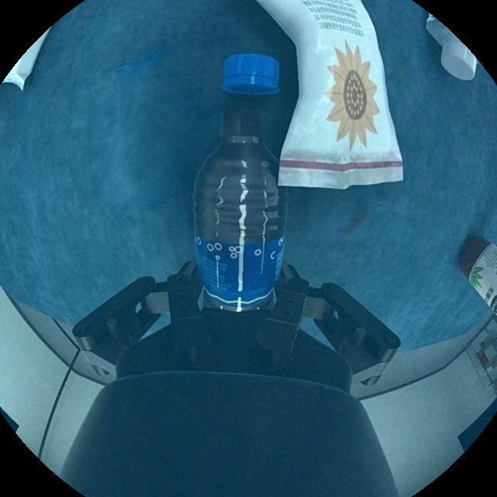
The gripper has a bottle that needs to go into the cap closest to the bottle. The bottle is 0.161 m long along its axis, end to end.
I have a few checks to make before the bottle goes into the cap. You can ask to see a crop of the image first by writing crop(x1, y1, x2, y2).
crop(120, 50, 370, 300)
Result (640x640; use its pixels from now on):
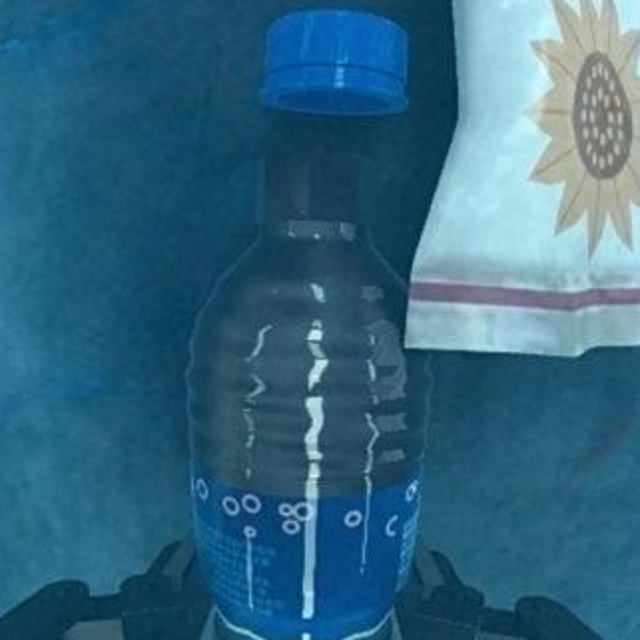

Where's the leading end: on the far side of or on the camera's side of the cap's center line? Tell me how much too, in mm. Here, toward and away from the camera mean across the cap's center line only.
Hard to tell from this view: probably between 12.0 mm to the camera's side and 2.0 mm to the camera's side. A closer look or another angle would help.

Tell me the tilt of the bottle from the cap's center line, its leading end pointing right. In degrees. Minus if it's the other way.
-1

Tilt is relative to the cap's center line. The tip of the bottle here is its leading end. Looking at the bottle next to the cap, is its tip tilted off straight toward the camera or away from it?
Its tip is tilted off away from the camera.

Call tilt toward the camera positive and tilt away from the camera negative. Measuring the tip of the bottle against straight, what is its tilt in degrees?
-7°

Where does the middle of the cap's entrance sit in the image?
(333, 102)

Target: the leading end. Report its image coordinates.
(317, 161)

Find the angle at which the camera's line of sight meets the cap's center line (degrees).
78°

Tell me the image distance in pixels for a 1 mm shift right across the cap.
4.6

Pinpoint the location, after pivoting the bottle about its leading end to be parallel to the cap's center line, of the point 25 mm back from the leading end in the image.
(312, 270)

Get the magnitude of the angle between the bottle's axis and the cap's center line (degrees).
7°
